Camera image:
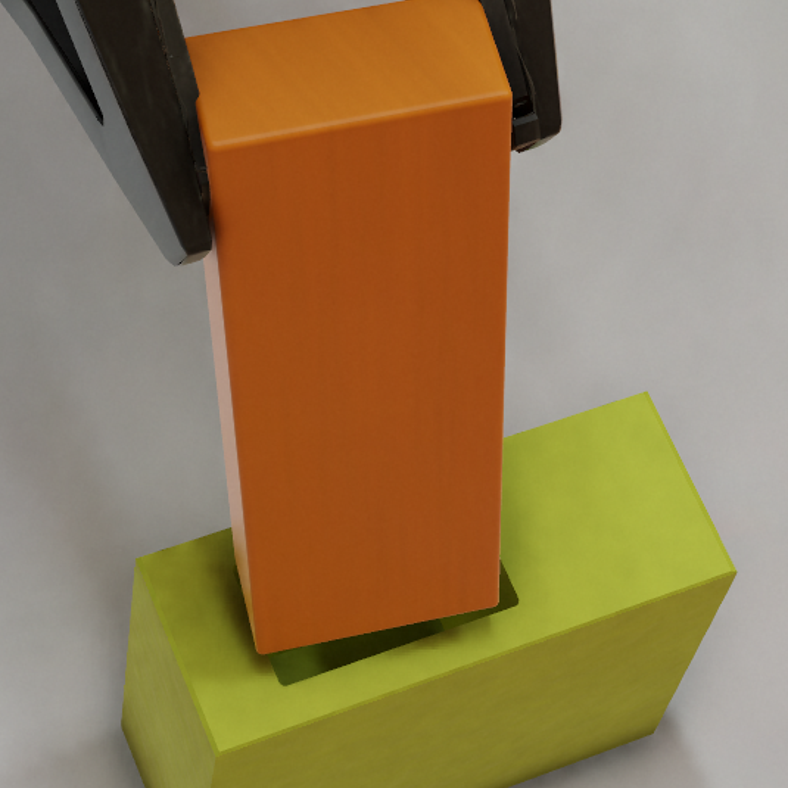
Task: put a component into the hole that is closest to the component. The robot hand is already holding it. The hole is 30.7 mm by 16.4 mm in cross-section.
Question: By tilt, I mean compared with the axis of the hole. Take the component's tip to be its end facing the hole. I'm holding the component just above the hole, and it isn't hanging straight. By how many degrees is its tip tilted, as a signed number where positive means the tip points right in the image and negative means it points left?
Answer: 9°
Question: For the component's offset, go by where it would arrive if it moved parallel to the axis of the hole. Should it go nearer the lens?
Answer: No
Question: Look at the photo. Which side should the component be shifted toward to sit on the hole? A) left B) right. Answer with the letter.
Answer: B
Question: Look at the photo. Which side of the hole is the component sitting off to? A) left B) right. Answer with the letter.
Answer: A
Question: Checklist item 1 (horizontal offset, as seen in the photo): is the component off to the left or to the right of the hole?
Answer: Left
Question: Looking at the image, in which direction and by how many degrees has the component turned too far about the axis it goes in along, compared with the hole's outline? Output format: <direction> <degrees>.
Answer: clockwise 10
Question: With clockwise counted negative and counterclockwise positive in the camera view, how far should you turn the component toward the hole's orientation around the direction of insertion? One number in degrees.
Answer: +10°
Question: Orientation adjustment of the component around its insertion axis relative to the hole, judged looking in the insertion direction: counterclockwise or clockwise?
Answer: counterclockwise
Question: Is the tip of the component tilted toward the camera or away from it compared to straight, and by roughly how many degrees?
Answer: Toward the camera, 7°
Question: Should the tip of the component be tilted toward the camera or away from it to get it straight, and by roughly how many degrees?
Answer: Away from the camera, 7°
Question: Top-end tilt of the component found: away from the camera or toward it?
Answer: The top end is tilted 7° away from the camera.
